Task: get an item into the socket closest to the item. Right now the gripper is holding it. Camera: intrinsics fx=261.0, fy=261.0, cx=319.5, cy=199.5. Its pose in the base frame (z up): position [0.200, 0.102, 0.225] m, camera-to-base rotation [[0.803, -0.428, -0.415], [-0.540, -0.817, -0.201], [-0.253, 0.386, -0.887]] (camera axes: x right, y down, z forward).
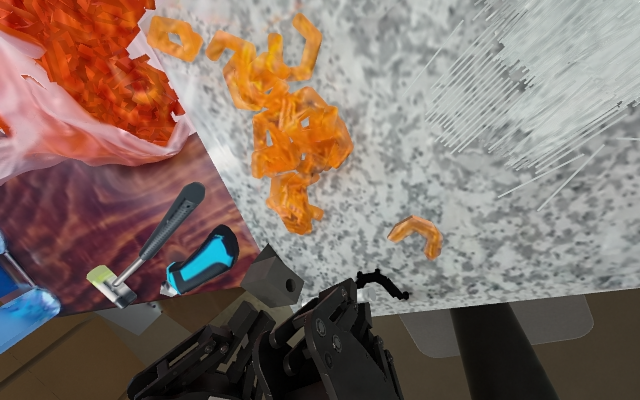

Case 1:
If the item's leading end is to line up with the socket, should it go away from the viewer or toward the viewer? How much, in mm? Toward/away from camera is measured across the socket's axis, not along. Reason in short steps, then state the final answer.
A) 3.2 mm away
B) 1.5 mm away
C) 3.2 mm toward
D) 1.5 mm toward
Leading end at (305, 304), socket at (290, 285)
Gap along the axis ≈ 16.2 mm
Pushed straight in, it lands at (290, 306)
Its miss has a component of 3.2 px toward the viewer
Scale that way ≈ 1.0 px/mm
Offset = 3.2 / 1.0 = 3.2 mm
=> A

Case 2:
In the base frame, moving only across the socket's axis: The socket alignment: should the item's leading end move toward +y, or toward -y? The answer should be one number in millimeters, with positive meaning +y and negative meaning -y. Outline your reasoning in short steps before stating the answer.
Move toward the bottom of the picture ≈ -14.8 mm, along [-0.13, -0.79, 0.60]
Move away from the viewer ≈ 3.2 mm, along [0.17, -0.62, -0.77]
y: -14.8 × -0.79 + 3.2 × -0.62 = 9.7 mm
=> 9.7

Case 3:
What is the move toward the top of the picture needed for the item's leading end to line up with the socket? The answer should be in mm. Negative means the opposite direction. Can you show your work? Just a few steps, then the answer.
Leading end at (305, 304), socket at (290, 285)
Gap along the axis ≈ 16.2 mm
Pushed straight in, it lands at (290, 306)
Its miss has a component of 20.8 px toward the bottom of the picture
Scale that way ≈ 1.41 px/mm
Offset = 20.8 / 1.41 = 14.8 mm
=> 14.8

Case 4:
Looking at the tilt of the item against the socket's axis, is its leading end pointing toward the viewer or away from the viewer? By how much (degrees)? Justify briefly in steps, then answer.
Leading end at (305, 304)
50 mm back along its center line: (366, 295)
If it were straight, that would be at (364, 295)
The difference has a component of 1.5 px away from the viewer
At about 0.93 px/mm, that's 1.5 / 0.93 = 1.6 mm
Its back end leans asin(1.6 / 50) = 2° that way, so its leading end points toward the viewer
=> 2 degrees toward

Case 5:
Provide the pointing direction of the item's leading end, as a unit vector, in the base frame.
[-0.98, 0.02, -0.18]

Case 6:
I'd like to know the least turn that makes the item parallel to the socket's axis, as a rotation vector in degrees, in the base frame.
[0, -2, 1]
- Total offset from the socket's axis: 15.1 mm
